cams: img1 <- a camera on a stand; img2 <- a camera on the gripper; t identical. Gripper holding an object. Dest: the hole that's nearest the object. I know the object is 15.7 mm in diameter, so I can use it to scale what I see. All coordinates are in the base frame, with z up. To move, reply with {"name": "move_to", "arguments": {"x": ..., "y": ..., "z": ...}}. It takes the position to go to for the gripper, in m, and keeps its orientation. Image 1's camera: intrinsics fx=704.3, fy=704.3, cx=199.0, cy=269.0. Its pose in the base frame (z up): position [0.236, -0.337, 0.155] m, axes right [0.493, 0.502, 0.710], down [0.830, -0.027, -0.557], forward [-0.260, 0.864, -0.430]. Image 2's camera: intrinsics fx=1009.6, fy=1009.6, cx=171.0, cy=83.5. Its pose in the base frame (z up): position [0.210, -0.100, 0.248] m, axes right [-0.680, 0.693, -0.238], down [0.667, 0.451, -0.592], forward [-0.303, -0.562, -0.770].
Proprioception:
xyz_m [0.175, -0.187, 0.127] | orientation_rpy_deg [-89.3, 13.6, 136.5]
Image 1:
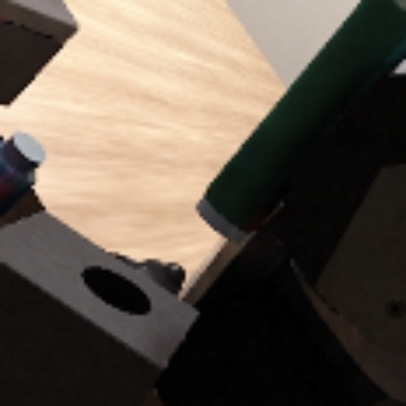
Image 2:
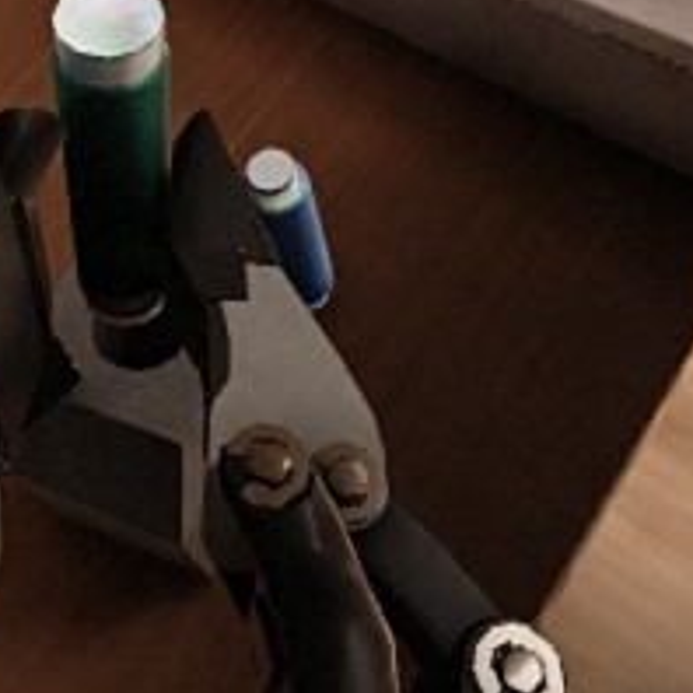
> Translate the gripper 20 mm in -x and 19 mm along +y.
{"name": "move_to", "arguments": {"x": 0.155, "y": -0.168, "z": 0.127}}
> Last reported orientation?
[-89.3, 13.6, 136.5]
